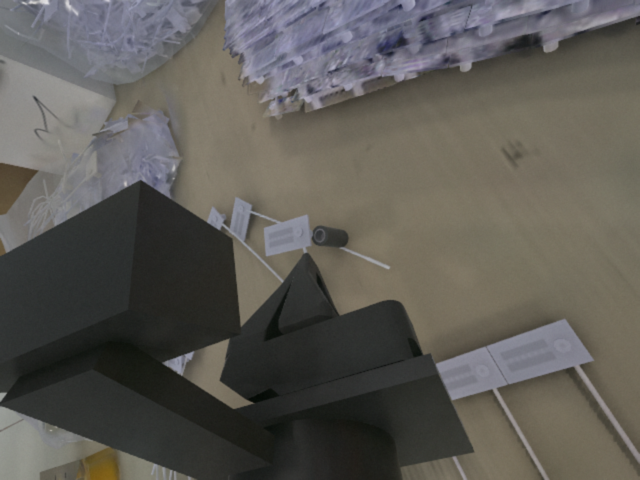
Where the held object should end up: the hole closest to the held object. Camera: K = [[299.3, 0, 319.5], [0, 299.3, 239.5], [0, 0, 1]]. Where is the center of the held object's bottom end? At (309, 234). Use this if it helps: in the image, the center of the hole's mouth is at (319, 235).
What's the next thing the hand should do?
It's lined up and straight, so push it straight in.

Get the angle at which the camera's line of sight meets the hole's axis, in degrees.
35.4

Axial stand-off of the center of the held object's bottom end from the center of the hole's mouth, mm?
11.5 mm

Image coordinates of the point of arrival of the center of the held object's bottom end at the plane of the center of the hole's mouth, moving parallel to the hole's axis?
(319, 235)

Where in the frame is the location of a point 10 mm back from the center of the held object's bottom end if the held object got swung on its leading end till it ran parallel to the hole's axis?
(299, 233)
